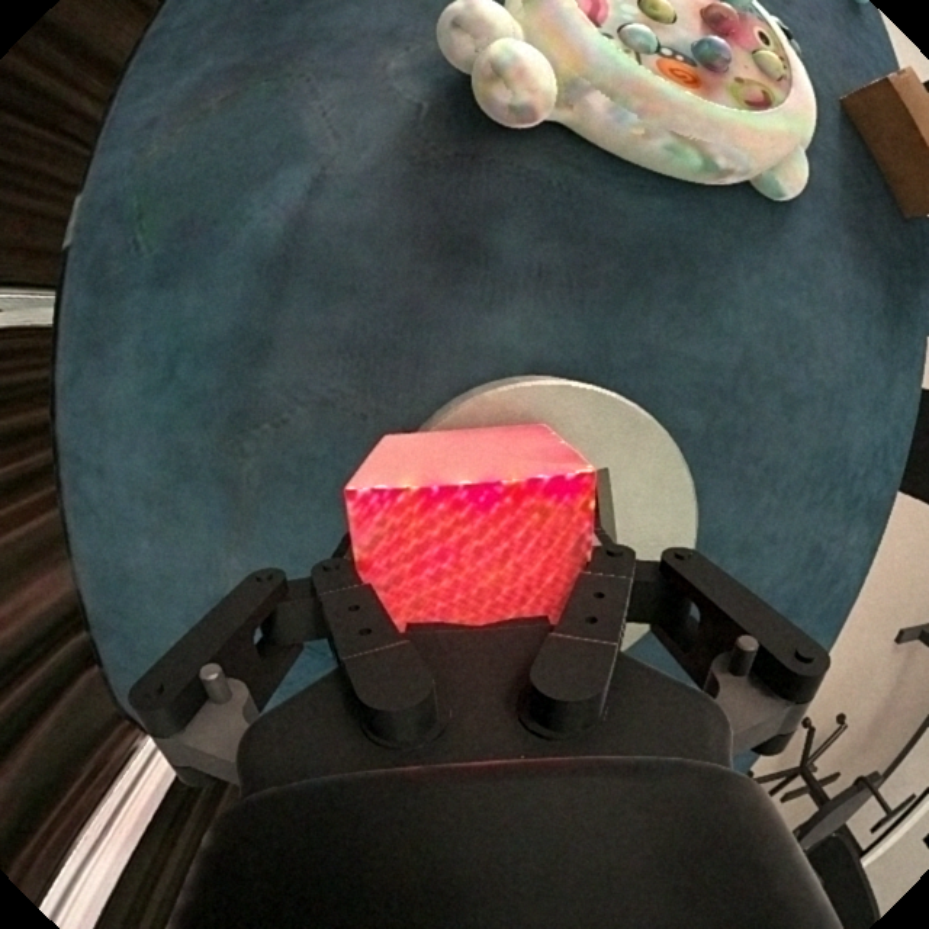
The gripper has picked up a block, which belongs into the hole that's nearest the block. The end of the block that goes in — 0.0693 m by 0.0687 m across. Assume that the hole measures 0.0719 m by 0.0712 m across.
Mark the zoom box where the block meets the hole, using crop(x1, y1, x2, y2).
crop(210, 300, 760, 850)
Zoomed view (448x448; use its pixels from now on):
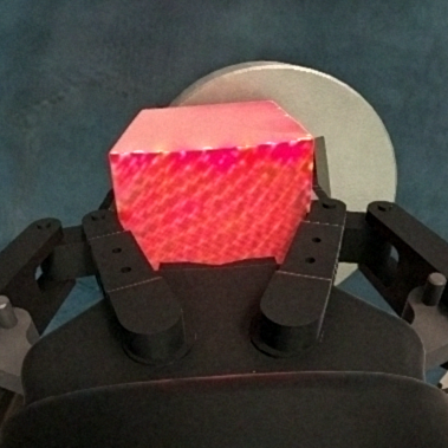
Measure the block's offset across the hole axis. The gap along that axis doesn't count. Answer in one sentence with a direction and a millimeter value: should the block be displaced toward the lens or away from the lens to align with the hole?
It should be displaced 34.8 mm away from the lens.
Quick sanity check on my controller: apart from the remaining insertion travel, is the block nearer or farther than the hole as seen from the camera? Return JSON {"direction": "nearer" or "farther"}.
{"direction": "nearer"}
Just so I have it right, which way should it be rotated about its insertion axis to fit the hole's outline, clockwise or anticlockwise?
Anticlockwise
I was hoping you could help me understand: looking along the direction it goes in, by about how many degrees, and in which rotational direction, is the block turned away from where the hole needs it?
10.0° clockwise
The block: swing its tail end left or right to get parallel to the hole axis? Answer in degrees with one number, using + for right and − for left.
0.4
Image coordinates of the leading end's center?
(210, 168)
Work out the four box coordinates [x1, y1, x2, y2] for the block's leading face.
[140, 100, 273, 227]
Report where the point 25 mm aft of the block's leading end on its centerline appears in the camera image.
(211, 187)
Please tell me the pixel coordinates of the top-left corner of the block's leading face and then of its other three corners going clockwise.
(140, 109), (272, 100), (273, 219), (155, 227)
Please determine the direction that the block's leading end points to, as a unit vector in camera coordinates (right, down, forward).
[-0.01, -0.26, 0.97]
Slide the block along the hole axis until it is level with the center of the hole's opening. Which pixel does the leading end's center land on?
(210, 167)
